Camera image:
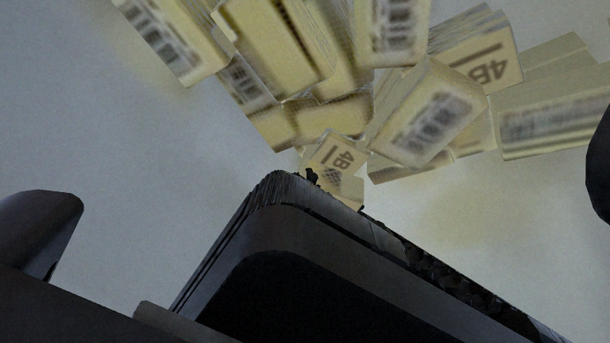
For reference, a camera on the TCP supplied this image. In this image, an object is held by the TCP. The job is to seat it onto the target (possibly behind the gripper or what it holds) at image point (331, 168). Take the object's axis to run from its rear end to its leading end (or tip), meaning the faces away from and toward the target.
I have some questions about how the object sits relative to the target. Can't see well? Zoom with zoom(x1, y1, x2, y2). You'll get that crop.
zoom(250, 80, 410, 240)
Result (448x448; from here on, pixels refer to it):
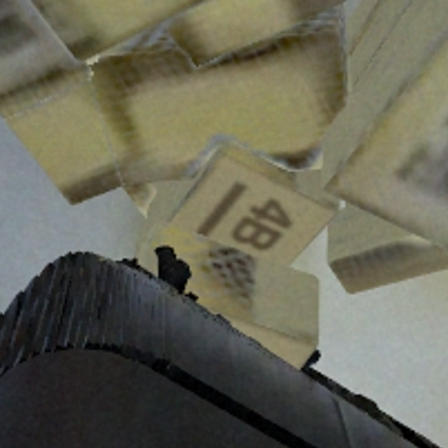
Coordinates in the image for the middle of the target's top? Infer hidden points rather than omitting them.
(229, 246)
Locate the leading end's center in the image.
(190, 327)
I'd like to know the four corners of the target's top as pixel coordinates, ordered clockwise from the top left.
(221, 151), (344, 212), (236, 327), (126, 277)
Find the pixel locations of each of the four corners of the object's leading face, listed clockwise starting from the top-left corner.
(155, 214), (323, 274), (218, 418), (75, 372)
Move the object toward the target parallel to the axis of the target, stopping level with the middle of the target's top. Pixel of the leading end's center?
(203, 242)
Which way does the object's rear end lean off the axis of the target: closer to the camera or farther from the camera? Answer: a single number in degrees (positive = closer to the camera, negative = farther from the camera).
0
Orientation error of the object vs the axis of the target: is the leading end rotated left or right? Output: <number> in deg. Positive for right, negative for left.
-1
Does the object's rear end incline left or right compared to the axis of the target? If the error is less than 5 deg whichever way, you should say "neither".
neither
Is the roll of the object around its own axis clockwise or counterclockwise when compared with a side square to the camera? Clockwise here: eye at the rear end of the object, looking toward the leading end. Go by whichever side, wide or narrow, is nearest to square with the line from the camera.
Clockwise
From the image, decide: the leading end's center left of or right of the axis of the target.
Left
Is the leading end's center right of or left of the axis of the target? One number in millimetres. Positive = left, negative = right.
3.7
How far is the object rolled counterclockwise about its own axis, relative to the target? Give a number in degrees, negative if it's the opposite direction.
7
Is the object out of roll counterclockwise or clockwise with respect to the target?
Counterclockwise
